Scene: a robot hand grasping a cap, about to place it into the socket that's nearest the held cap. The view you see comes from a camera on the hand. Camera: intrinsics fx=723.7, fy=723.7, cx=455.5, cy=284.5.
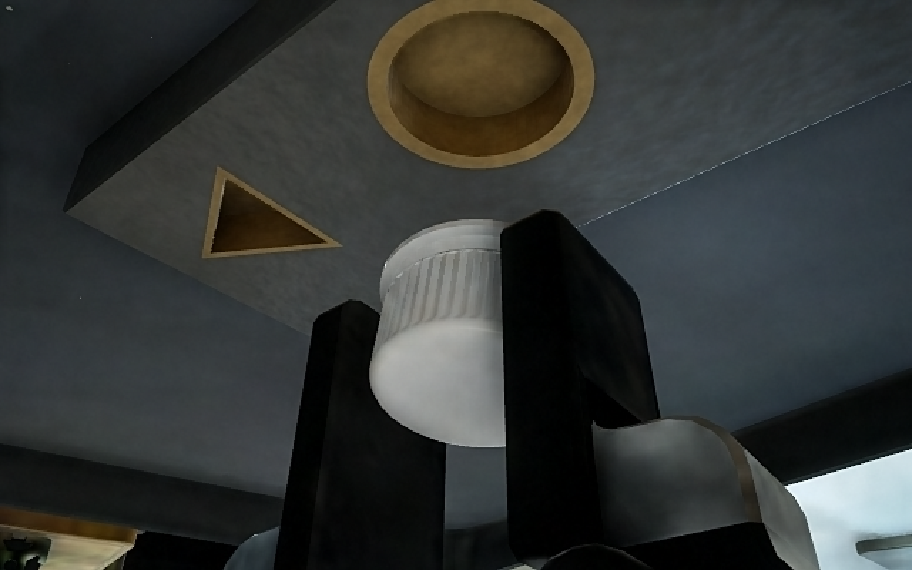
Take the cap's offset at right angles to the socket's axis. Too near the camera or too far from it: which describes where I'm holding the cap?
Too far from it.
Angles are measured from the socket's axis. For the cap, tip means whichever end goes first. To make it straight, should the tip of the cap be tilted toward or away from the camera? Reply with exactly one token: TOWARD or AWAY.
TOWARD
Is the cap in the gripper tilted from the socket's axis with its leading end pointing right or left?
Right
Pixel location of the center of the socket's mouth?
(480, 91)
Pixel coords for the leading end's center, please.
(482, 293)
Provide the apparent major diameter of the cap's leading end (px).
206 px
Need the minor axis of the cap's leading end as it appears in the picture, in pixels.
138 px
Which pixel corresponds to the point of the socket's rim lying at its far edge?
(481, 156)
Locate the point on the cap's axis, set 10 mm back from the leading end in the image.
(477, 352)
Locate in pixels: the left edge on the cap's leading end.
(382, 289)
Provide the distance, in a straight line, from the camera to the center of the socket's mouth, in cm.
12.0 cm
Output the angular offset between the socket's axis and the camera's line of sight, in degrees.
42°
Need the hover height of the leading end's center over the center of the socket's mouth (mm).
37 mm
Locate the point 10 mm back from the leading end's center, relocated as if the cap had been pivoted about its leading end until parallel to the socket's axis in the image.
(484, 360)
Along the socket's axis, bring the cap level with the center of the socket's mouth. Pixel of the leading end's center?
(478, 99)
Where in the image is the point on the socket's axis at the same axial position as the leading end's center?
(485, 286)
